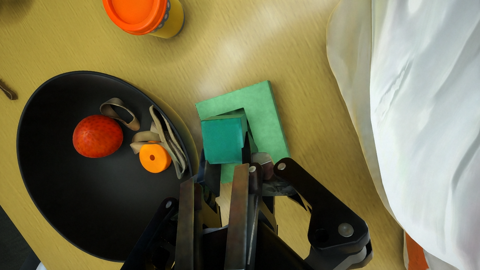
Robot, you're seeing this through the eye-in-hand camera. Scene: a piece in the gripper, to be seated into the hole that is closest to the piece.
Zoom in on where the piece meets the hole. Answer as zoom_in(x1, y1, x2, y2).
zoom_in(170, 60, 280, 170)
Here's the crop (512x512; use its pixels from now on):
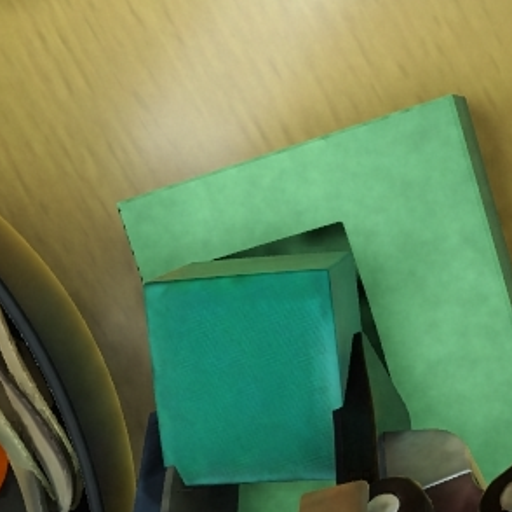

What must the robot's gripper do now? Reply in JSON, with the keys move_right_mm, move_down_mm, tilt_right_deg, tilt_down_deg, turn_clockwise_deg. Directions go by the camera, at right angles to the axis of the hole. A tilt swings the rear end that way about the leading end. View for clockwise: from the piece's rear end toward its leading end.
{"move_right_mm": -0.2, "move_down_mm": -0.5, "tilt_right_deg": 0, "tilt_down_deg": 0, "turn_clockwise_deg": -12}

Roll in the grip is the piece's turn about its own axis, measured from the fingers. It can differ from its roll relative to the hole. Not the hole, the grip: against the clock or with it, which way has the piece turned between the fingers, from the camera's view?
with

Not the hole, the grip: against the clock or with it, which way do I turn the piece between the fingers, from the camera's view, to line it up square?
against

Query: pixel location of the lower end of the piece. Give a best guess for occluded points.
(280, 350)

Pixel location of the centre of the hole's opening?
(288, 340)

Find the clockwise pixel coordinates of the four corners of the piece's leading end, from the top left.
(188, 261), (355, 249), (372, 438), (211, 443)

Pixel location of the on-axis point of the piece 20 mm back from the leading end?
(249, 377)

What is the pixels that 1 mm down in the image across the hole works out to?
5.3

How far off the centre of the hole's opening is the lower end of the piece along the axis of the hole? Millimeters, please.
6.4 mm

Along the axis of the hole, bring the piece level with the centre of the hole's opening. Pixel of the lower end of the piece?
(289, 343)
